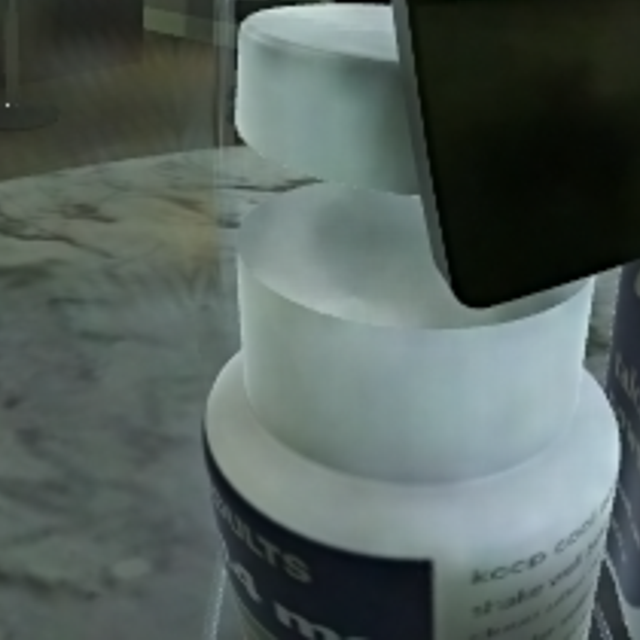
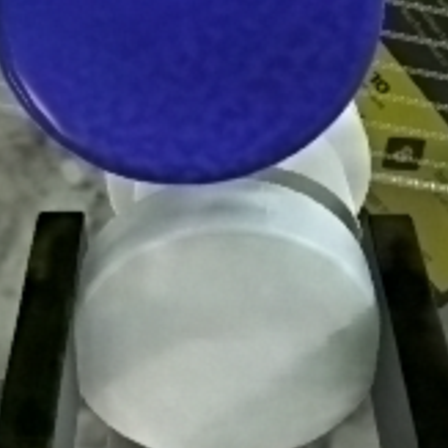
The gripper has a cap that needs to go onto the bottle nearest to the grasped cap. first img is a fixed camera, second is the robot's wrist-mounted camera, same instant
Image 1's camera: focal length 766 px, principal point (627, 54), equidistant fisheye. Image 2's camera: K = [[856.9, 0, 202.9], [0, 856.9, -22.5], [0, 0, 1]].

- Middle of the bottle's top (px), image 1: (417, 236)
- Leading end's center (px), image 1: (439, 129)
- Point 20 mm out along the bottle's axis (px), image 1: (427, 61)
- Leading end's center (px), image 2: (223, 297)
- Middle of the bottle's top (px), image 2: (246, 263)
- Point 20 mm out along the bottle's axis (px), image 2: (256, 356)
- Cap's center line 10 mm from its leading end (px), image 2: (225, 347)
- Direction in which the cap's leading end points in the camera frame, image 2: [-0.01, -0.40, 0.92]
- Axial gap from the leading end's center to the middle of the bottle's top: 11.2 mm
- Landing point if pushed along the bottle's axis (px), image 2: (220, 249)
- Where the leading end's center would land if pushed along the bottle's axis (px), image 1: (433, 219)
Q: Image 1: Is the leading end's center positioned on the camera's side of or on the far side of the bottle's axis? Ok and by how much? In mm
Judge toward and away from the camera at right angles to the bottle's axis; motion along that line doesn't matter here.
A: Far side, 5.3 mm
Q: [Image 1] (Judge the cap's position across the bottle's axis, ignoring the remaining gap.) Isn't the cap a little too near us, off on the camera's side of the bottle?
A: No
